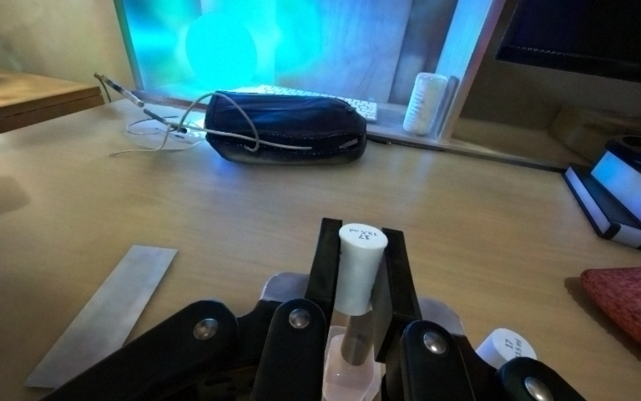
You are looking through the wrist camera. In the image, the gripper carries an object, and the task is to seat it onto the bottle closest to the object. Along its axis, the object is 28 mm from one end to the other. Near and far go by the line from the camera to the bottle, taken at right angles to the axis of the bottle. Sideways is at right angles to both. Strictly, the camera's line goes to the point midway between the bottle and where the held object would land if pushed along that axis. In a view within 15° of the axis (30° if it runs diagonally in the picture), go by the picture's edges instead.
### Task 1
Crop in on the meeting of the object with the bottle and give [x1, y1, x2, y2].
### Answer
[250, 210, 420, 380]
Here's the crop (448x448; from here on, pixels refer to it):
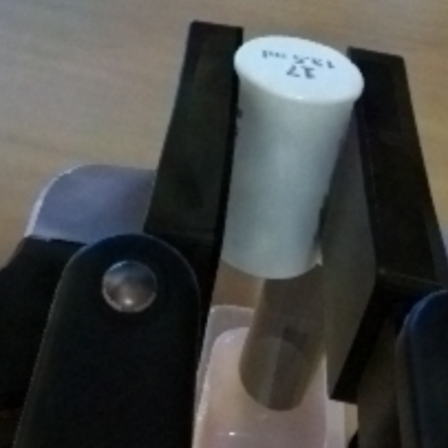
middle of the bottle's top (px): (304, 293)
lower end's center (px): (261, 233)
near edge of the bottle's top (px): (293, 330)
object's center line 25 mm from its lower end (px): (295, 80)
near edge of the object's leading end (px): (244, 273)
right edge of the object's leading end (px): (321, 254)
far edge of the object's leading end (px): (276, 198)
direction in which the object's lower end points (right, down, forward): [-0.14, 0.92, 0.36]
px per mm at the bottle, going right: 6.6
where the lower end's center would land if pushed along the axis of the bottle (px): (241, 303)
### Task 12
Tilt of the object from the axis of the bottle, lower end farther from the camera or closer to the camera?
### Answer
closer
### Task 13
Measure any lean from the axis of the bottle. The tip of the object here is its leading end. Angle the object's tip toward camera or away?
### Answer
away
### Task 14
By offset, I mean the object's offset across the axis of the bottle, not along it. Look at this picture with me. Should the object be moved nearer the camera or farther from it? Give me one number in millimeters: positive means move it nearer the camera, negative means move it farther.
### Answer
-6.1 mm
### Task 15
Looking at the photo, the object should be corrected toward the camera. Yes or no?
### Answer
No
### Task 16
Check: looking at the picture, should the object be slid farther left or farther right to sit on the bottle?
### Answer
Farther right
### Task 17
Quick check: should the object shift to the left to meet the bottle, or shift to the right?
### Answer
It should shift to the right.
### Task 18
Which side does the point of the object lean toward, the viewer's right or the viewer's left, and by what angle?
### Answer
The viewer's right, 4°
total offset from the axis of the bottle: 10.6 mm
